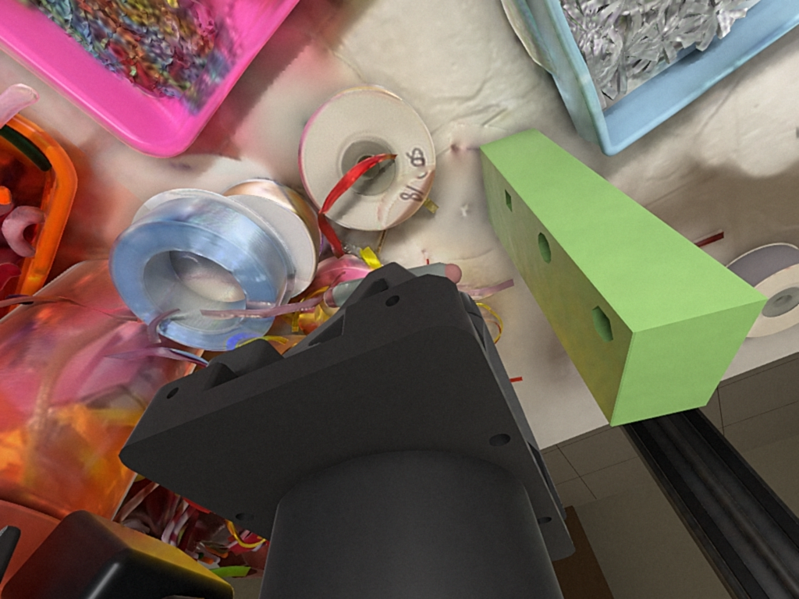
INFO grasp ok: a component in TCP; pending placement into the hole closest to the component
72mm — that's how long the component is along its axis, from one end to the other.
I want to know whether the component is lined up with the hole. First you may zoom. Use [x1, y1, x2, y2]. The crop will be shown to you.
[420, 160, 590, 330]
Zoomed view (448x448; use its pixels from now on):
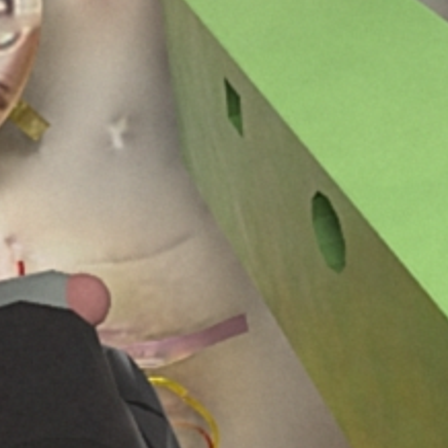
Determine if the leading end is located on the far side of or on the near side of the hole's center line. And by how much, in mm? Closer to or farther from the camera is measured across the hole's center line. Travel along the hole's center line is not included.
far side, 4 mm
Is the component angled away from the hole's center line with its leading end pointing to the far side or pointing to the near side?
near side
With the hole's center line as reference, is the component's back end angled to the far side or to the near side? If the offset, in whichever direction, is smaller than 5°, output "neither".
far side
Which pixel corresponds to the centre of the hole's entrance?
(327, 232)
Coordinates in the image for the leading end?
(108, 296)
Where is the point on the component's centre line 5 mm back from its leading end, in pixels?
(78, 302)
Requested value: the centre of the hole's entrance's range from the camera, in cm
14.6 cm
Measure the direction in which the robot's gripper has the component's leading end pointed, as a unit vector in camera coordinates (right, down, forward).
[0.87, -0.15, -0.47]
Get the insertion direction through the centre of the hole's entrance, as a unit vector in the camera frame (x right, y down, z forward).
[0.96, -0.27, -0.12]
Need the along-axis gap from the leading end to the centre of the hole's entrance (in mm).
33 mm
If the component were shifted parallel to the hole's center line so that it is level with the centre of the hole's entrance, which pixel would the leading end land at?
(320, 235)
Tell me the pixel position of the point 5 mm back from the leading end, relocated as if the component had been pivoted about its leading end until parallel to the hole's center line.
(77, 305)
